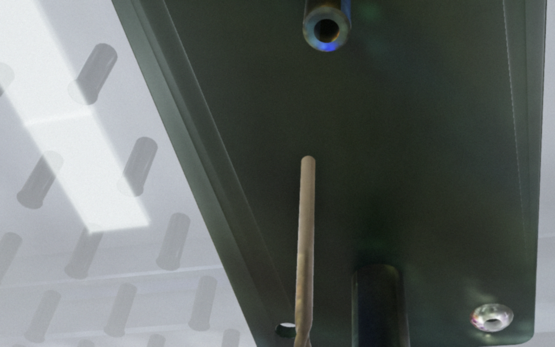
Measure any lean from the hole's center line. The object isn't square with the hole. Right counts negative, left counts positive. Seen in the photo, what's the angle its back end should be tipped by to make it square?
2°
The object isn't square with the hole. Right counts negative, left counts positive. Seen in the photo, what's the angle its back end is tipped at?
-2°
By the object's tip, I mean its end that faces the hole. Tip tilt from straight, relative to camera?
3° toward the camera.
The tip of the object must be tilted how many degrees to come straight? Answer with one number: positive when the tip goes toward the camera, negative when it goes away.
-3°
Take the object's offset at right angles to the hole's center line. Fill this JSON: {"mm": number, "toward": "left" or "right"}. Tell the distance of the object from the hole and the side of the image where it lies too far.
{"mm": 1.3, "toward": "left"}
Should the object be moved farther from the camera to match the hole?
No
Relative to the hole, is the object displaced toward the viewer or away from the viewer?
Away from the viewer
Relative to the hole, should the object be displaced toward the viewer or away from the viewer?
Toward the viewer
